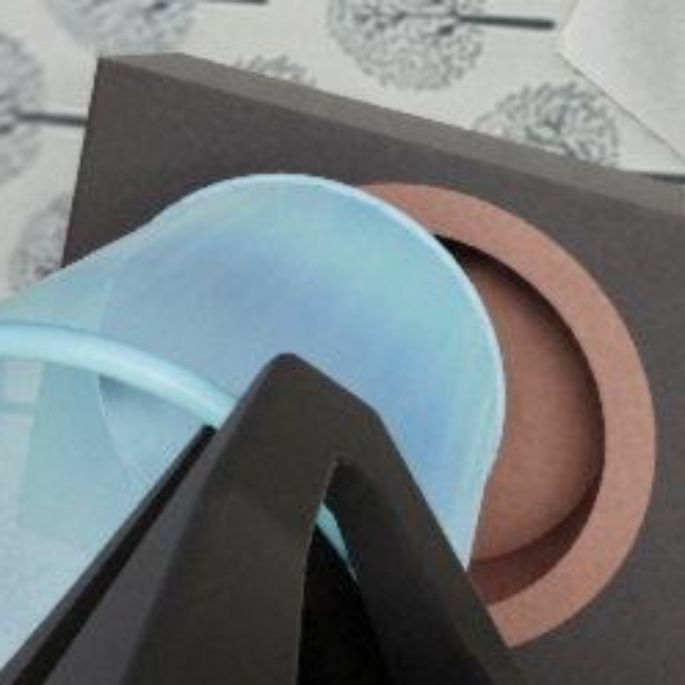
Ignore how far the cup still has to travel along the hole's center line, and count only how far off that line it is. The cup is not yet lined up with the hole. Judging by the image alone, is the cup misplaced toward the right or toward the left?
Toward the left
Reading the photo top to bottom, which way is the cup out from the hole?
Toward the top
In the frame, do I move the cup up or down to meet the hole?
down
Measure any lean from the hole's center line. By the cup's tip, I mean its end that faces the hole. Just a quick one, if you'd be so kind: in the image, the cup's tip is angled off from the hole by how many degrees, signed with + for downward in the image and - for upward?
-4°
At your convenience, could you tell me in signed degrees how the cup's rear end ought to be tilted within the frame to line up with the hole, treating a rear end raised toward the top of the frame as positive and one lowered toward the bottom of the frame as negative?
+4°
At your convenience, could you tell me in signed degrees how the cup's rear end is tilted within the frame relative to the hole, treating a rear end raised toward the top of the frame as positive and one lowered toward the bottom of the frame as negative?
-4°
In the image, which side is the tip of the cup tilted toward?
Left
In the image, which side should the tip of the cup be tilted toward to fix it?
Right
